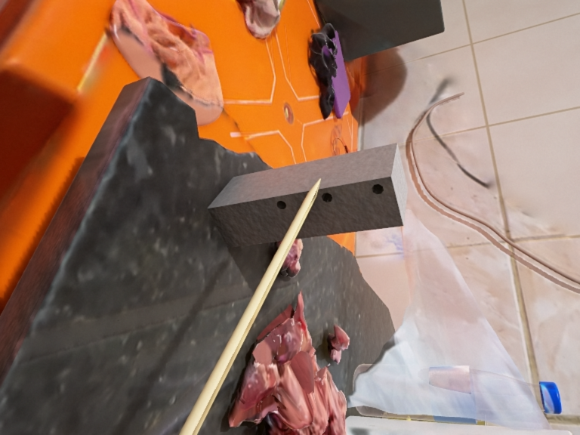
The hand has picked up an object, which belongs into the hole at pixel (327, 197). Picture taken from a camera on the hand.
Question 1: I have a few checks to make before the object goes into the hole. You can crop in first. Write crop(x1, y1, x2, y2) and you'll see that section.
crop(270, 140, 370, 240)
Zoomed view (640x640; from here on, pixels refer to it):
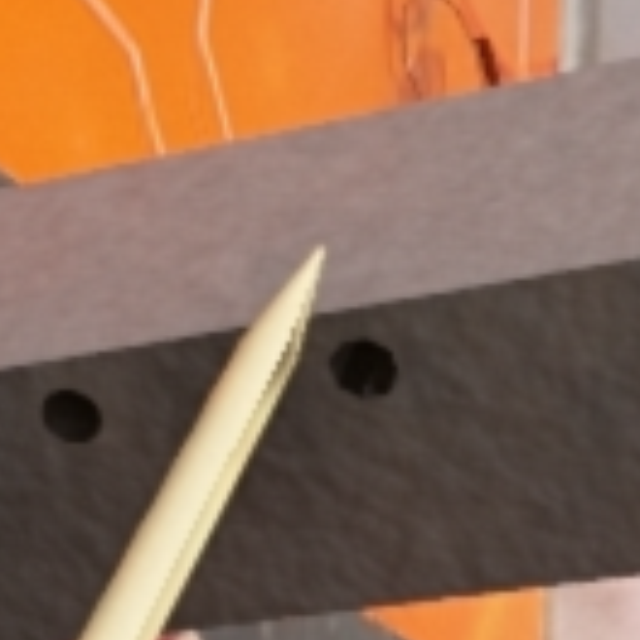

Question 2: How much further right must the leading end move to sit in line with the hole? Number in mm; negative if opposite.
7.5

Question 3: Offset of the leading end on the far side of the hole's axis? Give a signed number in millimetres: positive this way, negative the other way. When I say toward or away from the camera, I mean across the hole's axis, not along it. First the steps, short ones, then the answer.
Leading end at [320, 250], hole at [363, 368]
Gap along the axis ≈ 1.0 mm
Pushed straight in, it lands at [323, 244]
Its miss has a component of 97.5 px towards the camera
Scale that way ≈ 9.81 px/mm
Offset = 97.5 / 9.81 = 9.9 mm
So: -9.9

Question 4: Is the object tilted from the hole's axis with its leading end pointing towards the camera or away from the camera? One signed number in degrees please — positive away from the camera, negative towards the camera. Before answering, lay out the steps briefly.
Leading end at [320, 250]
50 mm back along its center line: [125, 624]
If it were straight, that would be at [159, 587]
The difference has a component of 48.8 px away from the camera
At about 10.86 px/mm, that's 48.8 / 10.86 = 4.5 mm
Its tail end leans asin(4.5 / 50) = 5° that way, so its leading end points towards the camera
So: -5
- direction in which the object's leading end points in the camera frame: [0.33, -0.60, 0.73]
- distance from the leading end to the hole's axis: 12.5 mm
